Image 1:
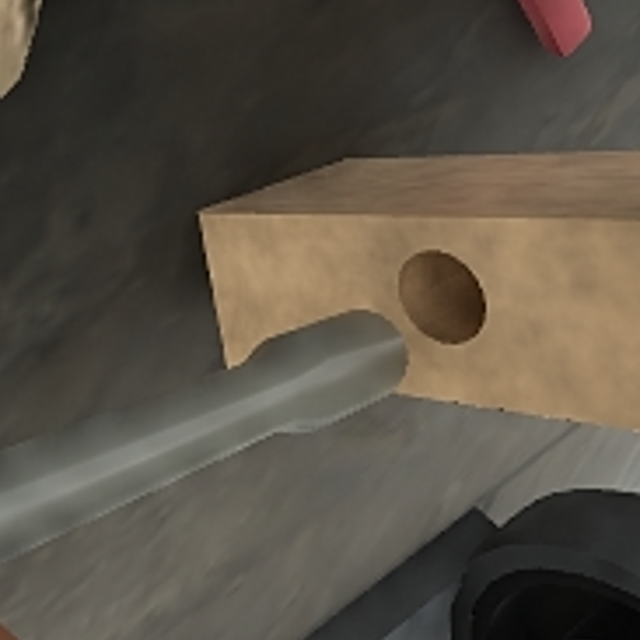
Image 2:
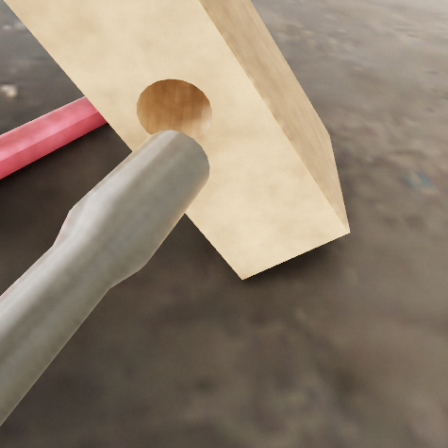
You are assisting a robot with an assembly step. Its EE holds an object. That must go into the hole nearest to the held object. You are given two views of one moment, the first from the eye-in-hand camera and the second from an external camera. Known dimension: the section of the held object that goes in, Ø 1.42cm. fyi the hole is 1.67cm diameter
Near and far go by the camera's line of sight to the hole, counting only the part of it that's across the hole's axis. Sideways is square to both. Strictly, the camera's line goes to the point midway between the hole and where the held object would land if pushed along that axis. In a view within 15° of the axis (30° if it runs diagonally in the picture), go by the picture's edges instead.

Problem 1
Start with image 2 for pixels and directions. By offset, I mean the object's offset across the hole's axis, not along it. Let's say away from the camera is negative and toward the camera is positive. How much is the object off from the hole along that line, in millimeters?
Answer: +2.2 mm

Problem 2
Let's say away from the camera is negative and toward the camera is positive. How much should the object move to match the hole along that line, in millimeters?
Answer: -2.2 mm

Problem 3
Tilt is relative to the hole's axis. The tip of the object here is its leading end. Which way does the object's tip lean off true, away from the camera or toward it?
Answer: Away

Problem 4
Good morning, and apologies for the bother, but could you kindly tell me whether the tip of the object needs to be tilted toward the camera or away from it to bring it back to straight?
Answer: Toward

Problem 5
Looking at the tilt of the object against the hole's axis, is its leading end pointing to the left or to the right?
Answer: right

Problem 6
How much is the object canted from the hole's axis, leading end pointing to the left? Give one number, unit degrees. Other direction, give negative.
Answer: -18
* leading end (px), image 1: x=363, y=353
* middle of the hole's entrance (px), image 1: x=440, y=297
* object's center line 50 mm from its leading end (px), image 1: x=219, y=413
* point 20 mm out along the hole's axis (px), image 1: x=369, y=331
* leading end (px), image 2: x=174, y=164
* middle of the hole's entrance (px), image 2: x=174, y=112
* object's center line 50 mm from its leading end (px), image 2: x=27, y=326
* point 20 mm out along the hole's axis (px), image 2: x=166, y=162
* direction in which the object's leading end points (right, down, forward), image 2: [0.17, -0.45, 0.88]
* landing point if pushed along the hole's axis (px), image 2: x=182, y=105
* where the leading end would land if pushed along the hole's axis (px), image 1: x=446, y=312

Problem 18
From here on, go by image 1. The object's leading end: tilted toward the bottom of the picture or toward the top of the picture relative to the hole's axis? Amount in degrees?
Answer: down, 2°

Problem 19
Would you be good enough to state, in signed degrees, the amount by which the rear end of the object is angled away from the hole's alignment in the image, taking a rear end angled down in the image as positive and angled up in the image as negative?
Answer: -2°

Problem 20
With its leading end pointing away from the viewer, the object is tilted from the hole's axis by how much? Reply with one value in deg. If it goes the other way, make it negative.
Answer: 19
